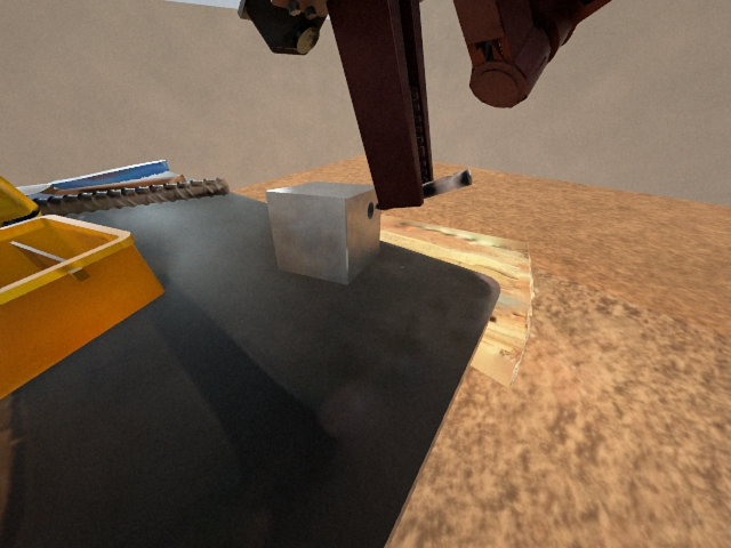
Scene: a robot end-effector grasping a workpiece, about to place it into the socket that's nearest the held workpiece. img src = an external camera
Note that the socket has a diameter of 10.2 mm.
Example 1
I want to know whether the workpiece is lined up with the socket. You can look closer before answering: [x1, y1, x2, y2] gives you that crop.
[300, 140, 420, 260]
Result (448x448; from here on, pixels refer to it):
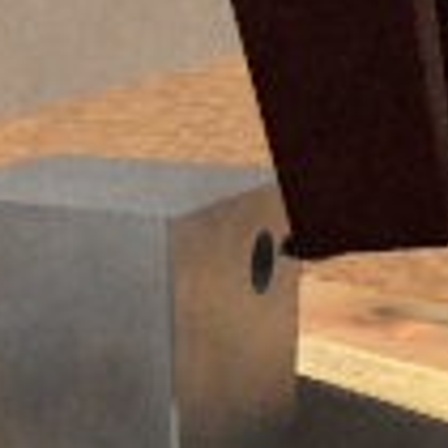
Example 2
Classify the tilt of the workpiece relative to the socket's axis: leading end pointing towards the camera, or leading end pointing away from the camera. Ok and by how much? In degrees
18° away
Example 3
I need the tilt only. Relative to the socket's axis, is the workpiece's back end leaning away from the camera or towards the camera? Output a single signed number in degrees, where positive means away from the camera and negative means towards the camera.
-18
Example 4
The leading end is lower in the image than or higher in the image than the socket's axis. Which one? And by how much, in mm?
2 mm higher
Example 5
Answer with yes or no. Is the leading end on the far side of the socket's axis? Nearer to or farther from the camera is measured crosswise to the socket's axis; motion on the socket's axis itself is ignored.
No
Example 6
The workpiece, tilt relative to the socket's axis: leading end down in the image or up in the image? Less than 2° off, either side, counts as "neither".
Down
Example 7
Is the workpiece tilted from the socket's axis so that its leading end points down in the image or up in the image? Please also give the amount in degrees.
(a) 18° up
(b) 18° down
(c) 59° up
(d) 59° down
b
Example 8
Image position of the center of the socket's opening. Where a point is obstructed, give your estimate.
(262, 263)
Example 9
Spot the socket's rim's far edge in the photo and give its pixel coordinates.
(273, 264)
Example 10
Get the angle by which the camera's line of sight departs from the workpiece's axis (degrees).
55
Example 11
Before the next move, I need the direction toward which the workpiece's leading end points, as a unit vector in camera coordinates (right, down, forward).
[-0.76, 0.07, 0.65]
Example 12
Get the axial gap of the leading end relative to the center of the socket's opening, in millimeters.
5
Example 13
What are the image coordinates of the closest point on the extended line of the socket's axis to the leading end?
(291, 266)
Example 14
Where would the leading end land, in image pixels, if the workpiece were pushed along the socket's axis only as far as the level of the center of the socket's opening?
(249, 247)
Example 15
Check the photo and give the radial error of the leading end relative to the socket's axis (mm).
7
